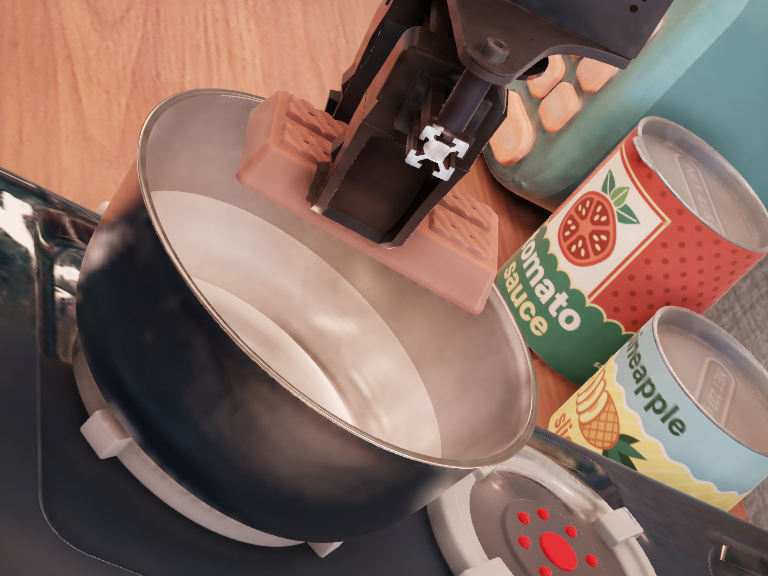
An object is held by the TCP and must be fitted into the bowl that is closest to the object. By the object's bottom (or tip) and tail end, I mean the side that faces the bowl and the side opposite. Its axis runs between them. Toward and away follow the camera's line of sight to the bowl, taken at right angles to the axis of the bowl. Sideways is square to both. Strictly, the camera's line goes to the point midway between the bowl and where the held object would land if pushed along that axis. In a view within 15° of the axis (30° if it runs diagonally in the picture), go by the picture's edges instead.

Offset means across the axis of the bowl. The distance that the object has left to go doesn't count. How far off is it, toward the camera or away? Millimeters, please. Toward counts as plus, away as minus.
-16.9 mm

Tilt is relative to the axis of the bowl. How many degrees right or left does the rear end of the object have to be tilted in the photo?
5° right.

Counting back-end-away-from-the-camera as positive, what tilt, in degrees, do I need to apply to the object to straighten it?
2 degrees

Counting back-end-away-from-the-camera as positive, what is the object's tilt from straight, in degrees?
-2 degrees
